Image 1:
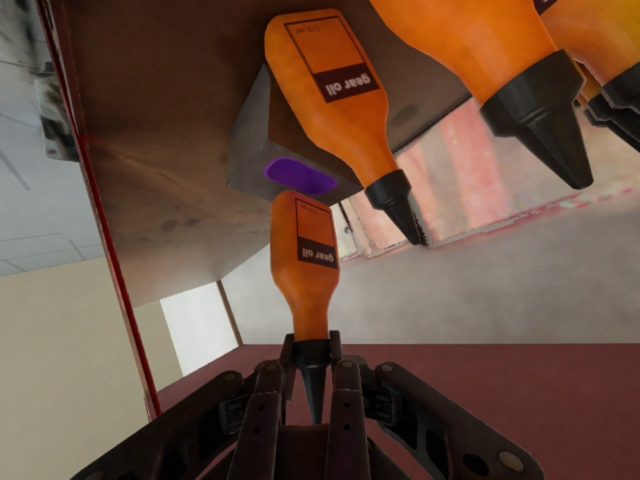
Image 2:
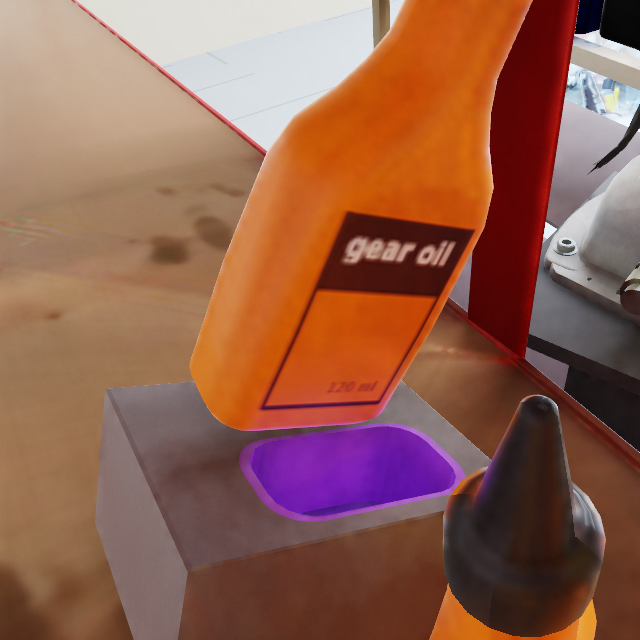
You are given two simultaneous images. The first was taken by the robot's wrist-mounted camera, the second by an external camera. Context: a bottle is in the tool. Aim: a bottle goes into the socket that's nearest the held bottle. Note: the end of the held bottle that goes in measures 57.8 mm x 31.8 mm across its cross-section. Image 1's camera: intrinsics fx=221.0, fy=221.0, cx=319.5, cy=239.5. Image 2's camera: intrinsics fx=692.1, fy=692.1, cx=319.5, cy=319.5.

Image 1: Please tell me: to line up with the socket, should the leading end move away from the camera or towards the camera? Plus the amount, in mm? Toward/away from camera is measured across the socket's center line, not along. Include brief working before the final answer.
Image 1: leading end at (302, 205), socket at (302, 179)
Image 2: leading end at (286, 394), socket at (355, 466)
Let g be the gap along the axis, d the offset away from image 1's camera, and s the offset to the right in image 1
s ≈ 0.3 mm
In image 1 it looks 24.2 mm out along the axis: 0.85 g + 0.53 d = 24.2
In image 2 it looks -23.8 mm across the axis (right is positive): -0.97 d - 0.25 s = -23.8
Solving: g = 13.2 mm, d = 24.5 mm
Answer: Towards, 24.5 mm
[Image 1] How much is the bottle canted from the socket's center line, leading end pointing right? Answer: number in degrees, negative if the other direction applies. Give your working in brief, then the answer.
Leading end at (302, 205)
50 mm back along its center line: (305, 253)
If it were straight, that would be at (302, 258)
The difference has a component of 3.1 px right
At about 1.19 px/mm, that's 3.1 / 1.19 = 2.6 mm
Its rear end leans asin(2.6 / 50) = 3° that way, so its leading end points left
Answer: -3
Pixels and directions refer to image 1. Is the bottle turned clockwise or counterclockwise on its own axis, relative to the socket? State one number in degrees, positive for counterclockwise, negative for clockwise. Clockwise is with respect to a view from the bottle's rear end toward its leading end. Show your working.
Across its leading end, its midline runs from (277, 195) to (324, 214)
Matched to the socket, that would run from (277, 195) to (324, 215)
So it's rolled about 2° counterclockwise
Answer: 2
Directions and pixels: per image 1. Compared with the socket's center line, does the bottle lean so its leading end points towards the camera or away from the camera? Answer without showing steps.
Away
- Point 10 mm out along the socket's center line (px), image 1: (302, 189)
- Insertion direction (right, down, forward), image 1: [-0.02, -0.96, 0.29]
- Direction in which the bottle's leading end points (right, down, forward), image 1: [-0.09, -0.86, 0.50]
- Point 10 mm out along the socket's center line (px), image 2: (363, 435)
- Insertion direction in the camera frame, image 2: [-0.19, 0.90, 0.39]
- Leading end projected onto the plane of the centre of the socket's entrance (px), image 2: (278, 433)
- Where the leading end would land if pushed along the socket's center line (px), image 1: (302, 193)
